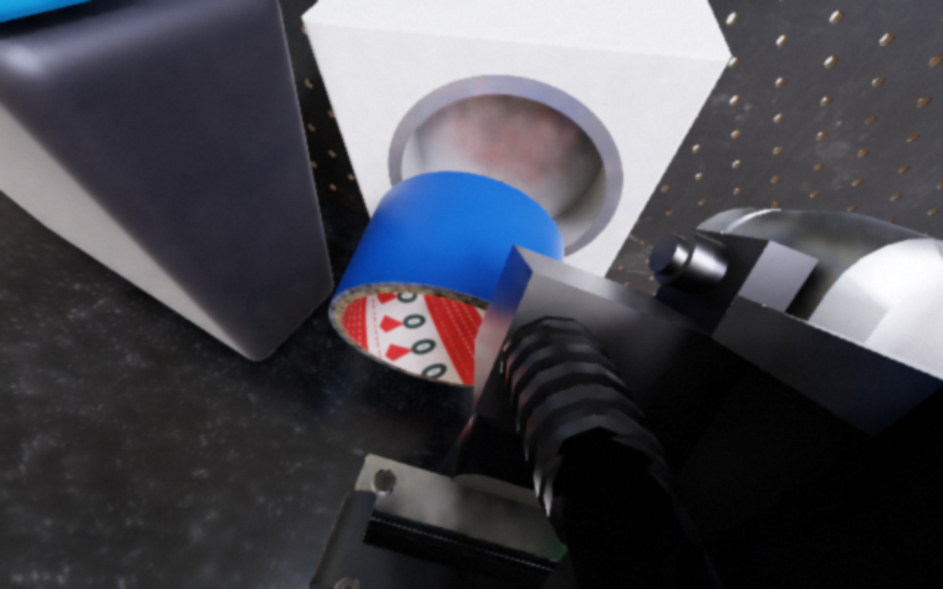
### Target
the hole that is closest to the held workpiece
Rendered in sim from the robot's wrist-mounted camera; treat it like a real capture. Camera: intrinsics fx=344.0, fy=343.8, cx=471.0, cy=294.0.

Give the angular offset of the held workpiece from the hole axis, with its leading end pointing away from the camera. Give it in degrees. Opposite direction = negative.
1
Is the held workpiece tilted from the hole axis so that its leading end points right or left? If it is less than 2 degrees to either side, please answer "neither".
neither
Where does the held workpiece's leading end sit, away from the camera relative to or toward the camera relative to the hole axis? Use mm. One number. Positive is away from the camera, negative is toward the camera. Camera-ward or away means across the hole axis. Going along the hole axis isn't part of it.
18.6
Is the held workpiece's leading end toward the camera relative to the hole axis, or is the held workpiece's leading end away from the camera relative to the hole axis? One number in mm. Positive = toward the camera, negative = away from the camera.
-18.6
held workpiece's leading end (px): (466, 250)
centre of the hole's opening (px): (499, 196)
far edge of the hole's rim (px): (483, 256)
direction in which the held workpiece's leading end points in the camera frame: [0.19, -0.83, 0.53]
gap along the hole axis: 17.3 mm
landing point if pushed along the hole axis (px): (473, 222)
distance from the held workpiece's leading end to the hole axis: 20.4 mm
